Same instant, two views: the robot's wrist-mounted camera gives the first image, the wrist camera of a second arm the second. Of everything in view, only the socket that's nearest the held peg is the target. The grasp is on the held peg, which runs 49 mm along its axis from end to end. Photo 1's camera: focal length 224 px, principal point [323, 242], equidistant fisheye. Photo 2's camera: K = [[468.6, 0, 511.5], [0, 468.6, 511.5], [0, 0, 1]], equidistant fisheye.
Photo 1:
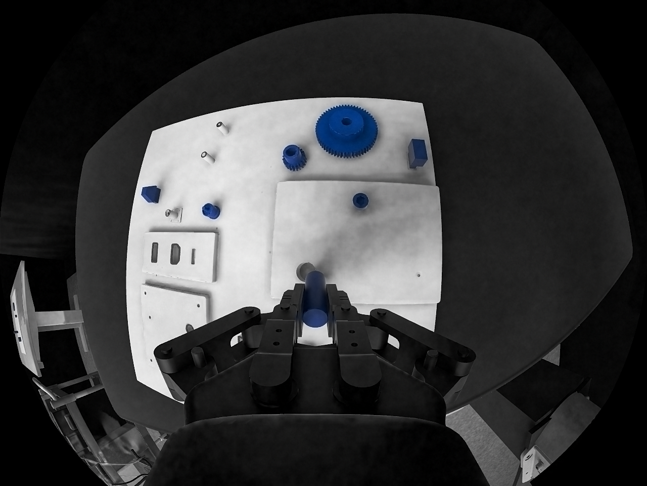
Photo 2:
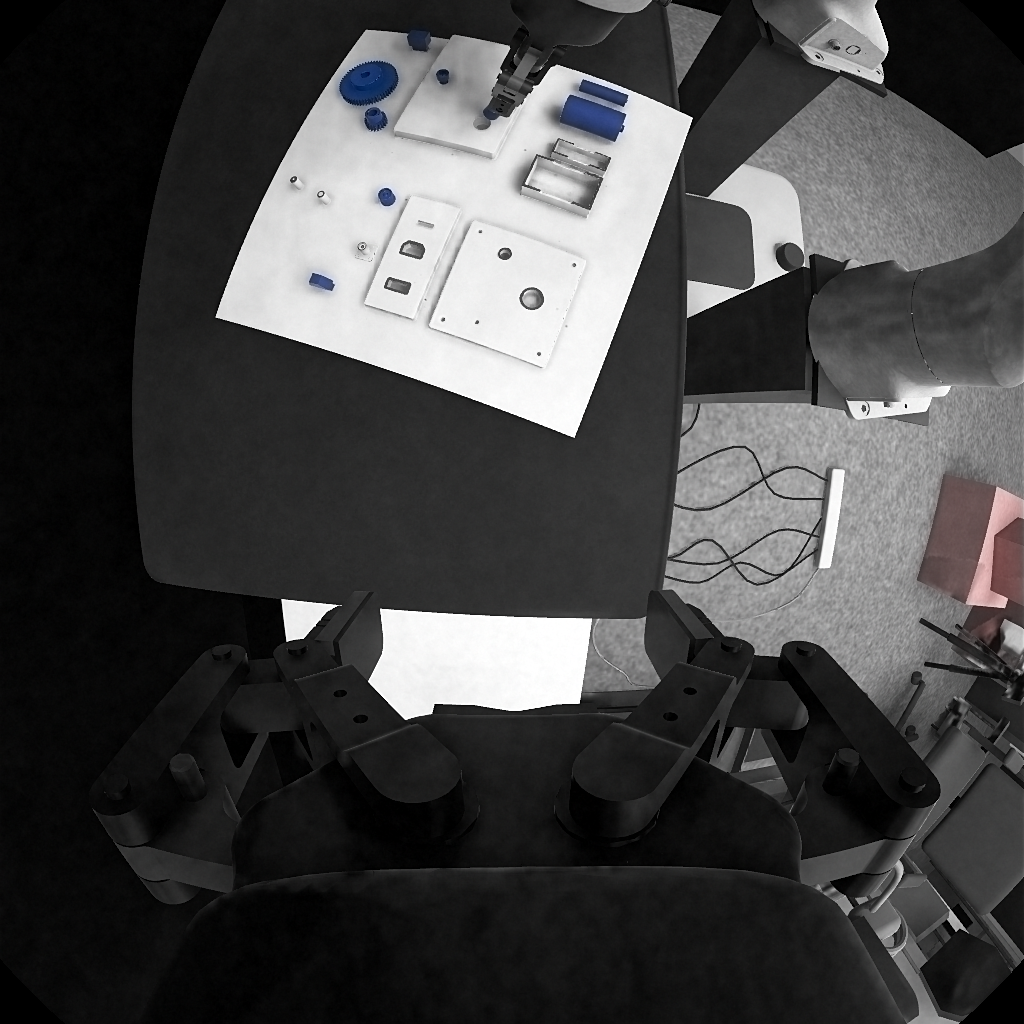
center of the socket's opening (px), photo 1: [306, 272]
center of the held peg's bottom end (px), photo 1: [315, 279]
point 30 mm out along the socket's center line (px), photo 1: [298, 273]
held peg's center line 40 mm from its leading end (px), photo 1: [315, 309]
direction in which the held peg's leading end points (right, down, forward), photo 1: [-0.03, -0.35, 0.94]
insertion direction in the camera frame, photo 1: [0.10, 0.10, 0.99]
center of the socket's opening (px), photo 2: [481, 123]
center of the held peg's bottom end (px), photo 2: [490, 113]
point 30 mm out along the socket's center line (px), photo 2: [480, 106]
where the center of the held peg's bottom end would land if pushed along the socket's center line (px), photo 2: [490, 118]
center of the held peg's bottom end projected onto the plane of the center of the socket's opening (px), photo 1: [316, 278]

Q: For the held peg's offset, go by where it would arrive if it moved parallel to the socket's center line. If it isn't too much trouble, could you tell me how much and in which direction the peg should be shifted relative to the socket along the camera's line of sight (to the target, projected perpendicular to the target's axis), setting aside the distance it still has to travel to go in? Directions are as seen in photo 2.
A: 6 mm toward the camera

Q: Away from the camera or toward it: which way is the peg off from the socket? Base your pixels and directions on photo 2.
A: away

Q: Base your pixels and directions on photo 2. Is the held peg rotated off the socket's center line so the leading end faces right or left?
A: left

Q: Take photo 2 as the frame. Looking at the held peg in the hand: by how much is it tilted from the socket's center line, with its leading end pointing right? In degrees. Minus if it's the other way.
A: -27

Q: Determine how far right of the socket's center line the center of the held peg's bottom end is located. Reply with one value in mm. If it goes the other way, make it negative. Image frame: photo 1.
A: +9

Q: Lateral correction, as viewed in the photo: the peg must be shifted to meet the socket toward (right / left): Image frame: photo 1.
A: Left
